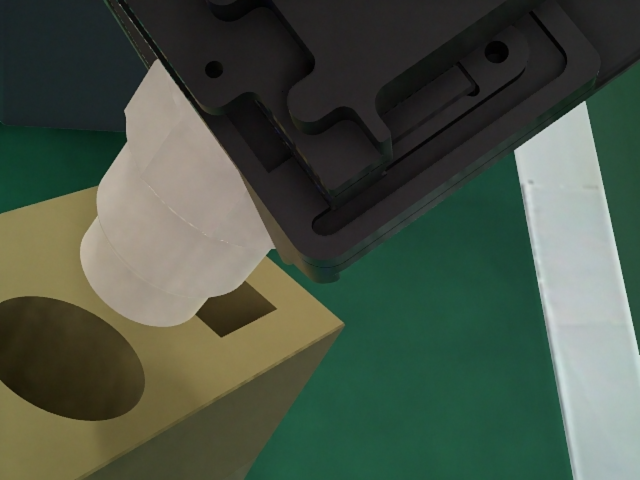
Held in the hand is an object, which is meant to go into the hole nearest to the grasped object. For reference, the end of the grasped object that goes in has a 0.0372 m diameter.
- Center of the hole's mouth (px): [64, 356]
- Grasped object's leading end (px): [141, 272]
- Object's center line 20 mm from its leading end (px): [183, 217]
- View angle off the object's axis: 47.3°
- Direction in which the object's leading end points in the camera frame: [-0.53, 0.60, 0.60]
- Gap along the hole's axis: 21 mm
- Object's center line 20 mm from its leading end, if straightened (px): [179, 203]
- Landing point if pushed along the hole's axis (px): [103, 342]
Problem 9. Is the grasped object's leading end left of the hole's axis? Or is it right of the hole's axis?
Right
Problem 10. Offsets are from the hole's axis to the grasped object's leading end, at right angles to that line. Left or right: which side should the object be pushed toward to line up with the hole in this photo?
left
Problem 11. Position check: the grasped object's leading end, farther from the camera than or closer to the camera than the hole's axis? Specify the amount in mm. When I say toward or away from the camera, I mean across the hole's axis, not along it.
11 mm farther
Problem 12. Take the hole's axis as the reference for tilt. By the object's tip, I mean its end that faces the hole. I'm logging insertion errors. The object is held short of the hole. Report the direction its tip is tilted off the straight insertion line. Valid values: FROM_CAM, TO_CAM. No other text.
FROM_CAM
